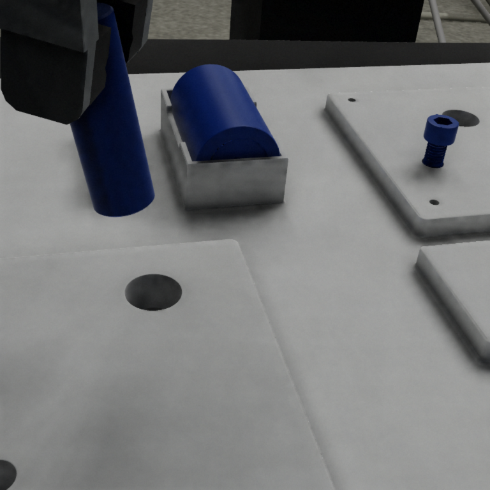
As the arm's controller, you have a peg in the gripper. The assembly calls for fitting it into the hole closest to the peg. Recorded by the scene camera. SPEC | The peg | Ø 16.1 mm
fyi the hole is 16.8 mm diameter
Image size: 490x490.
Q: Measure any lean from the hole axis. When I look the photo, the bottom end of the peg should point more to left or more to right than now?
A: left
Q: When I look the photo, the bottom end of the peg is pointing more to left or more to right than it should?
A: right
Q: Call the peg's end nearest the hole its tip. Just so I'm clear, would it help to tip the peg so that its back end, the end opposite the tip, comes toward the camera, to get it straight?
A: Yes
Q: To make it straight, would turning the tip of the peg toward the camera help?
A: No
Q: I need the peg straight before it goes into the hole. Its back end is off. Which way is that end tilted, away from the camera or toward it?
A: Away from the camera.
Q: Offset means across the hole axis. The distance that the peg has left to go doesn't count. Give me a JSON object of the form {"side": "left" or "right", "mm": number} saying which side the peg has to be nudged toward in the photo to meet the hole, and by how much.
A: {"side": "right", "mm": 7.5}
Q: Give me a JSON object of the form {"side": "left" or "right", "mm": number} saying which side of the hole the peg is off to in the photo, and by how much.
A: {"side": "left", "mm": 7.5}
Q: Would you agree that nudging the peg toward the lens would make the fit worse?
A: Yes
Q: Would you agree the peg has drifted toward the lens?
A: Yes
